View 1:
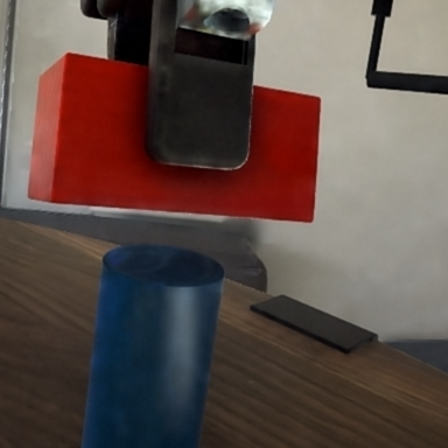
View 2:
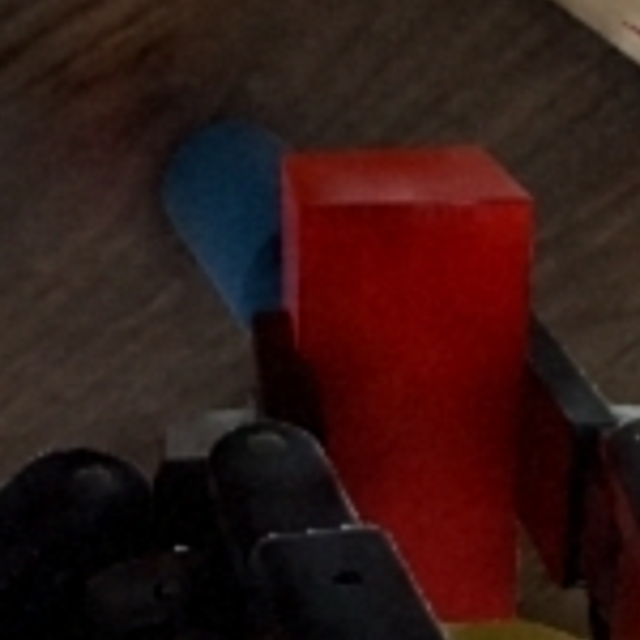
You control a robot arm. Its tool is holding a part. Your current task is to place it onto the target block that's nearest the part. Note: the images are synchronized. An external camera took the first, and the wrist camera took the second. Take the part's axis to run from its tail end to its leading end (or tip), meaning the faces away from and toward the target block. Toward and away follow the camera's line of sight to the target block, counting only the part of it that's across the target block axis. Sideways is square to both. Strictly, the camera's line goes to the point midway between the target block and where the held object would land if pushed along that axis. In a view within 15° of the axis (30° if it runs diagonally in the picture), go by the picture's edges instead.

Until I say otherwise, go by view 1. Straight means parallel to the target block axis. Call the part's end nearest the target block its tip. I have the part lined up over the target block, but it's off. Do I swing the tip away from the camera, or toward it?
Away from the camera.
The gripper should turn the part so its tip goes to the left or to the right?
So the tip goes to the left.
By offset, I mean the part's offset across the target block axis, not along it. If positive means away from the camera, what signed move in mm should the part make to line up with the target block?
+3.8 mm
